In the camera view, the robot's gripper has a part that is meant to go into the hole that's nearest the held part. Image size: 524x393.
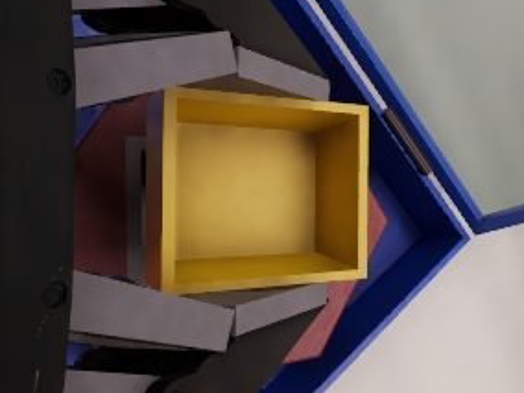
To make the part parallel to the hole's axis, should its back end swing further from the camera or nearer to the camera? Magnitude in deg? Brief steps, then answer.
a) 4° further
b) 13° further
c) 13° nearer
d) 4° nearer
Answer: If it were straight, the part would be seen about 17° from end-on
It's seen about 13° from end-on
Its back end leans 17 - 13 = 4° nearer to the camera, so its leading end points further from the camera
So: a
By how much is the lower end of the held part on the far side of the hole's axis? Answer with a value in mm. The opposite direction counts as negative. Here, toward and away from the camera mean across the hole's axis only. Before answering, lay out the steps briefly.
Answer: Leading end at [246, 191], hole at [235, 228]
Gap along the axis ≈ 25.0 mm
Pushed straight in, it lands at [219, 192]
Its miss has a component of 18.9 px nearer to the camera
Scale that way ≈ 3.57 px/mm
Offset = 18.9 / 3.57 = 5.3 mm
So: -5.3
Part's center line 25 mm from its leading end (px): [272, 191]
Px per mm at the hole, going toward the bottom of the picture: 3.2
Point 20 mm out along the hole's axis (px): [256, 231]
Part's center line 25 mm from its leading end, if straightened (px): [279, 191]
